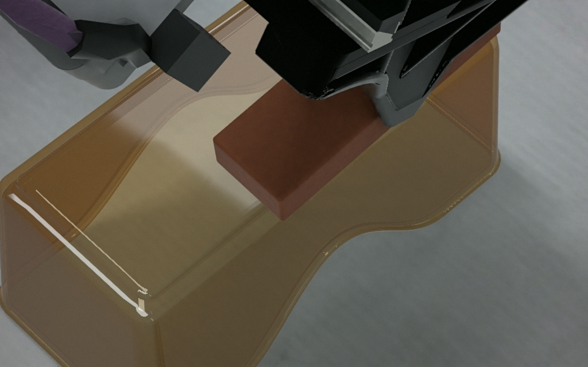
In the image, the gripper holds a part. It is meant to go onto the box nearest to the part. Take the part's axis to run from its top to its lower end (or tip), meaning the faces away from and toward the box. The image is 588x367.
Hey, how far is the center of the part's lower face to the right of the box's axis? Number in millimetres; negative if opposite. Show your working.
Lower end at (360, 95), box at (253, 103)
Gap along the axis ≈ 14.0 mm
Pushed straight on, it lands at (358, 123)
Its miss has a component of 105.3 px right
Scale that way ≈ 3.31 px/mm
Offset = 105.3 / 3.31 = 31.8 mm
Answer: 31.8
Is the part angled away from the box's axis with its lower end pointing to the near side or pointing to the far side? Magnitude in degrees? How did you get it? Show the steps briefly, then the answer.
If it were straight, the part would be seen about 37° from end-on
It's seen about 29° from end-on
Its top leans 37 - 29 = 8° to the near side, so its lower end points to the far side
Answer: Far side, 8°
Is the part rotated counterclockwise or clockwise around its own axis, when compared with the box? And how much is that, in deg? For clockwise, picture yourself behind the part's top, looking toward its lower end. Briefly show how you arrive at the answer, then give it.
Across its lower end, its midline runs from (248, 192) to (467, 2)
Matched to the box, that would run from (250, 193) to (466, 1)
So it's rolled about 1° clockwise
Answer: Clockwise, 1°
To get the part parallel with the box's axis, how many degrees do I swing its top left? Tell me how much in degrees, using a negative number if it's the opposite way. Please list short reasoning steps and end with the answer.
Lower end at (360, 95)
10 mm back along its center line: (359, 79)
If it were straight, that would be at (361, 75)
The difference has a component of 2.1 px left
At about 3.42 px/mm, that's 2.1 / 3.42 = 0.6 mm
Its top leans asin(0.6 / 10) = 3° that way, so its lower end points right
Answer: -3
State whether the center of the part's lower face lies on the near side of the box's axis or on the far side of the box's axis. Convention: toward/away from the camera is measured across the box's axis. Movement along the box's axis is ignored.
Near side
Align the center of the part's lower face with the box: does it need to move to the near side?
No
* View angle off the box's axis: 37°
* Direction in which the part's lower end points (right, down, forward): [0.06, 0.46, 0.89]
